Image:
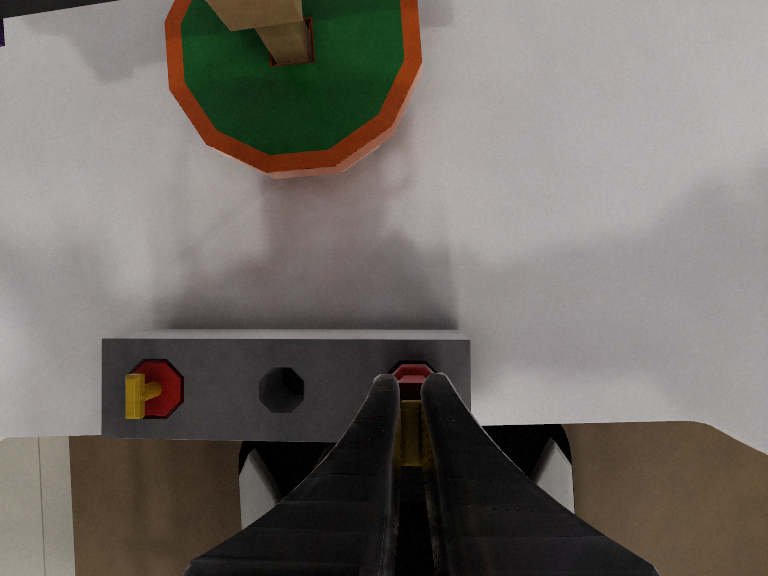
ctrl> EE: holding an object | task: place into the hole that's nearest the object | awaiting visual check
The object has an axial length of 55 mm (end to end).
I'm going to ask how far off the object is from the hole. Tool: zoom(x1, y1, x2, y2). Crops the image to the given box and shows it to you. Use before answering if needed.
zoom(360, 330, 510, 480)
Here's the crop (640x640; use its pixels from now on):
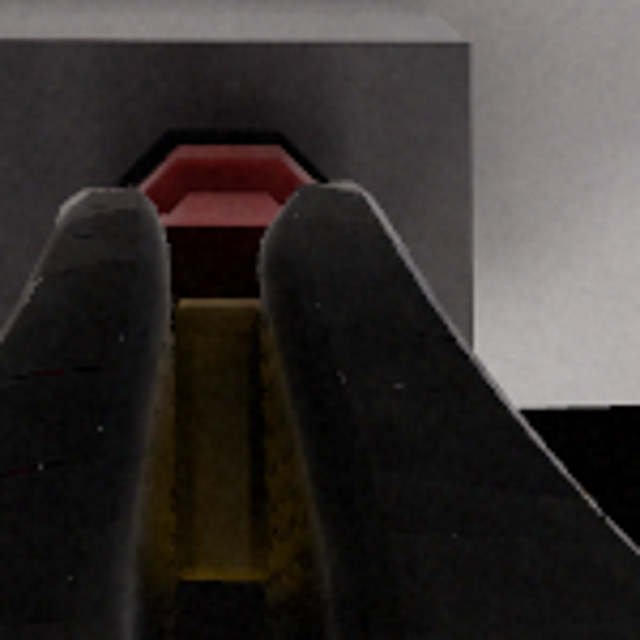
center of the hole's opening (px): (223, 263)
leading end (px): (230, 264)
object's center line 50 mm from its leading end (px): (222, 428)
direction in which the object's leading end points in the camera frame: [0.07, 0.04, 1.00]
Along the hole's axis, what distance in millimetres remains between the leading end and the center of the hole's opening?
Can't tell exactly when looking along the axis: about 0 to 9 mm. A side view would settle it.
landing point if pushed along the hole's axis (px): (230, 256)
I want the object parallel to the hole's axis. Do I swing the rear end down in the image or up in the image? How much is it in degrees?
down, 1.5 degrees
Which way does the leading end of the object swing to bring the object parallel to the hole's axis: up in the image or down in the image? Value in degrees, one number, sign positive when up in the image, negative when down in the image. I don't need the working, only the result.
1.5
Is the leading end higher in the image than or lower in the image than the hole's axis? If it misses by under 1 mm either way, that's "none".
none
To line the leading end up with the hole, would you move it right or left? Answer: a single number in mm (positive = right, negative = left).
-0.6
